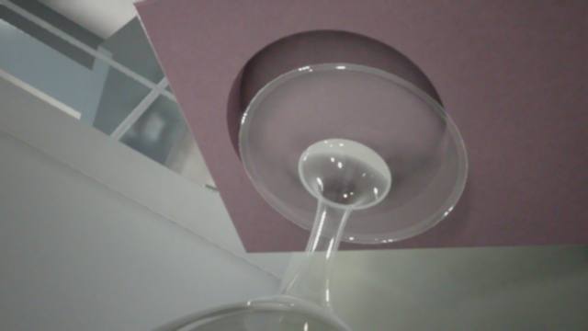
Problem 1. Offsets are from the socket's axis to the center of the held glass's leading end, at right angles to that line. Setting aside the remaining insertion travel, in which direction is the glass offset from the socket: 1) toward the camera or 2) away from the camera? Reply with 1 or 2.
2
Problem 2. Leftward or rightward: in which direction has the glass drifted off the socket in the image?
Rightward
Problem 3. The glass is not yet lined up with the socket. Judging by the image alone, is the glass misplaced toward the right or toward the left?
Toward the right
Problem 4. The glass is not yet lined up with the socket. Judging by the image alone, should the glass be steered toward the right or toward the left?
Toward the left
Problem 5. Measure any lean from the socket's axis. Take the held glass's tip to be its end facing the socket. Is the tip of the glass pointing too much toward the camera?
Yes
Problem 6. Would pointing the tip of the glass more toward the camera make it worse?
Yes
